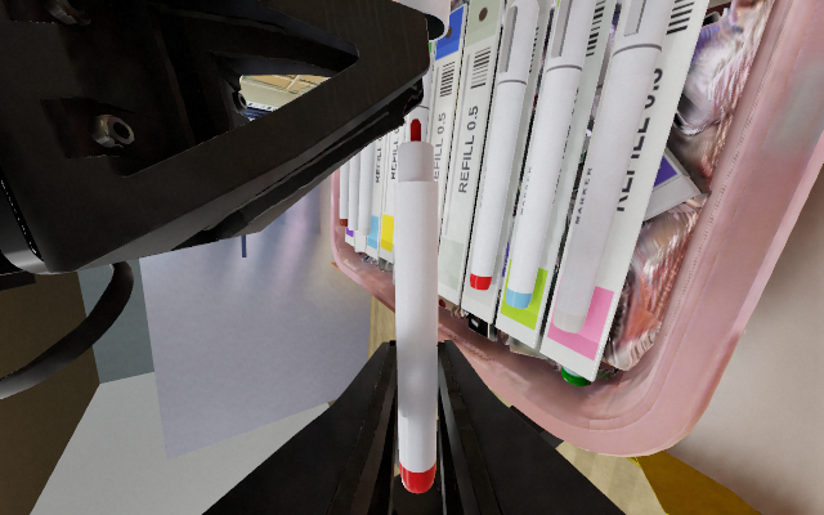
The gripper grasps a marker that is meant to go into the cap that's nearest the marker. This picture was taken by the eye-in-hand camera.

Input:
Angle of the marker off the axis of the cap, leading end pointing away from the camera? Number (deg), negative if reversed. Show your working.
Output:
If it were straight, the marker would be seen about 75° from end-on
It's seen about 72° from end-on
Its tail end leans 75 - 72 = 3° closer to the camera, so its leading end points farther from the camera
Final answer: 3
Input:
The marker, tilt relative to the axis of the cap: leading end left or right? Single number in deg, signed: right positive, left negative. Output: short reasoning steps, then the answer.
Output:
Leading end at [415, 118]
50 mm back along its center line: [416, 290]
If it were straight, that would be at [403, 288]
The difference has a component of 13.6 px right
At about 3.2 px/mm, that's 13.6 / 3.2 = 4.2 mm
Its tail end leans asin(4.2 / 50) = 5° that way, so its leading end points left
Final answer: -5
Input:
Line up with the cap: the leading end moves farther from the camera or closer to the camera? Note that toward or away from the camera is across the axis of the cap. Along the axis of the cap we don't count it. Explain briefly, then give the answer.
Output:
Leading end at [415, 118], cap at [421, 27]
Gap along the axis ≈ 19.4 mm
Pushed straight in, it lands at [421, 41]
Its miss has a component of 13.5 px farther from the camera
Scale that way ≈ 2.22 px/mm
Offset = 13.5 / 2.22 = 6.1 mm
Final answer: Closer
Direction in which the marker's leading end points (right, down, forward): [-0.01, -0.99, -0.15]
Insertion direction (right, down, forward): [0.08, -0.98, -0.19]
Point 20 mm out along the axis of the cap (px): [415, 114]
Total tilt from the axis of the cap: 6°
